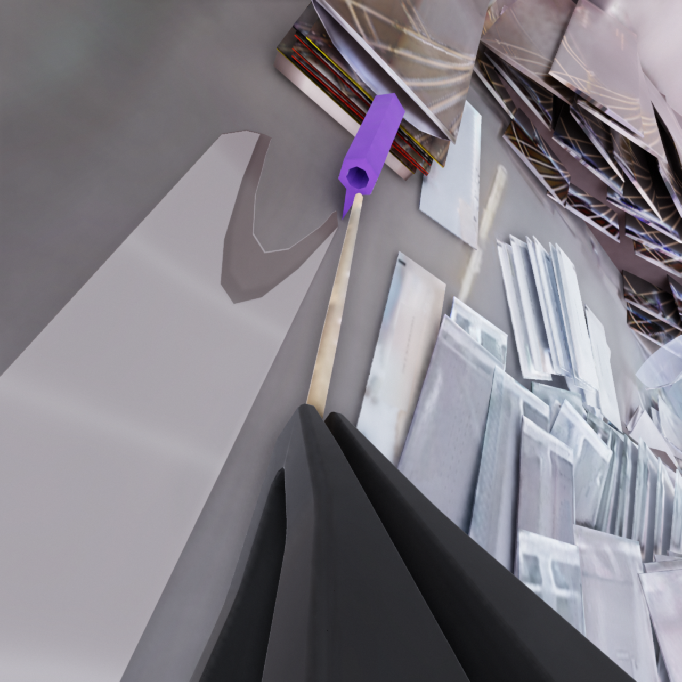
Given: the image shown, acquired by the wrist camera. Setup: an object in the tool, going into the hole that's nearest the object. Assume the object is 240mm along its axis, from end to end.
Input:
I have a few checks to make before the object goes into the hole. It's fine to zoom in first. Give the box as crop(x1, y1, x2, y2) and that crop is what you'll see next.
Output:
crop(280, 160, 390, 270)
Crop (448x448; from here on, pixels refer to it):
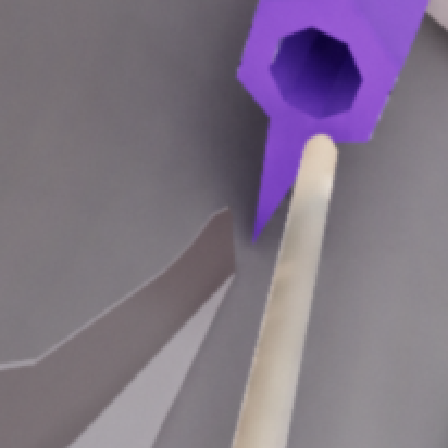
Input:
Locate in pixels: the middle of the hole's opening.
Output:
[315, 74]
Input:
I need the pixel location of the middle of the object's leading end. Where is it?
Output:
[322, 143]
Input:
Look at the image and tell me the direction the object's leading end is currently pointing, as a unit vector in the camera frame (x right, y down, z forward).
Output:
[0.17, -0.90, 0.41]
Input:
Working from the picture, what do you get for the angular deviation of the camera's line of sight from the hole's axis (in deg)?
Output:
38 degrees
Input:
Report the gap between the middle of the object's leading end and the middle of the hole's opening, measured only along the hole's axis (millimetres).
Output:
3 mm
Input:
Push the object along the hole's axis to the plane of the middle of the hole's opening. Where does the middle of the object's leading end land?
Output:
[330, 124]
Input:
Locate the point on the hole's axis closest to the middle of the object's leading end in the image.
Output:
[306, 93]
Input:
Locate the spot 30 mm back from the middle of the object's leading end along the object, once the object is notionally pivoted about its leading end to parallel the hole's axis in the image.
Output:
[219, 381]
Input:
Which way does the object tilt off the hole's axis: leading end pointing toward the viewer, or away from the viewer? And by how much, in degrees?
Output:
away, 3 degrees
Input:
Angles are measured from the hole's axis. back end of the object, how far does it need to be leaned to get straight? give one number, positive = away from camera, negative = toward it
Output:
+3°
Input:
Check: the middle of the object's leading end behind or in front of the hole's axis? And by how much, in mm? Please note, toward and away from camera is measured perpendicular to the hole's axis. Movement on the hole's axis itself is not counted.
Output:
behind, 4 mm
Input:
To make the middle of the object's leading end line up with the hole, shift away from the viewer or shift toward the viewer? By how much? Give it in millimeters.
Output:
toward, 4 mm
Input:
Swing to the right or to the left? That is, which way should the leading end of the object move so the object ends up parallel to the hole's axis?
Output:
right
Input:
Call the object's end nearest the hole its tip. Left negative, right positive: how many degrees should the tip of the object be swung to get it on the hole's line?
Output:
8°
